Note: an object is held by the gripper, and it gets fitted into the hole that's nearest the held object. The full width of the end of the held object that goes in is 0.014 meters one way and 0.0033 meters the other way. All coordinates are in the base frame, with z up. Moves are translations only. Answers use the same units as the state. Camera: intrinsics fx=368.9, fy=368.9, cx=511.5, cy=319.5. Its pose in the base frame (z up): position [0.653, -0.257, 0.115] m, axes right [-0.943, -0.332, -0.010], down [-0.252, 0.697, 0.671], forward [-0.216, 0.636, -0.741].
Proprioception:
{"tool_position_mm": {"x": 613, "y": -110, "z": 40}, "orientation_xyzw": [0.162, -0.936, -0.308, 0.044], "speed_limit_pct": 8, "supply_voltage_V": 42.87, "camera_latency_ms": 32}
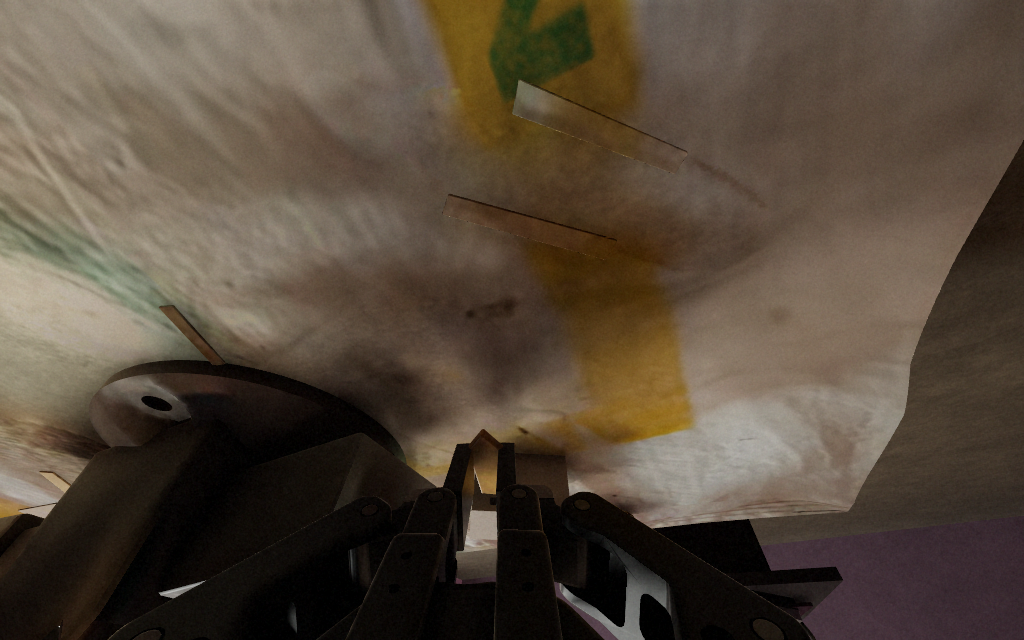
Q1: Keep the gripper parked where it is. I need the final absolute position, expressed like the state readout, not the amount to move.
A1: {"x": 613, "y": -110, "z": 40}
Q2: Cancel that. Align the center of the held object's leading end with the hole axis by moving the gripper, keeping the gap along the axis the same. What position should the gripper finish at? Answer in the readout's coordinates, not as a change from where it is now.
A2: {"x": 607, "y": -111, "z": 40}
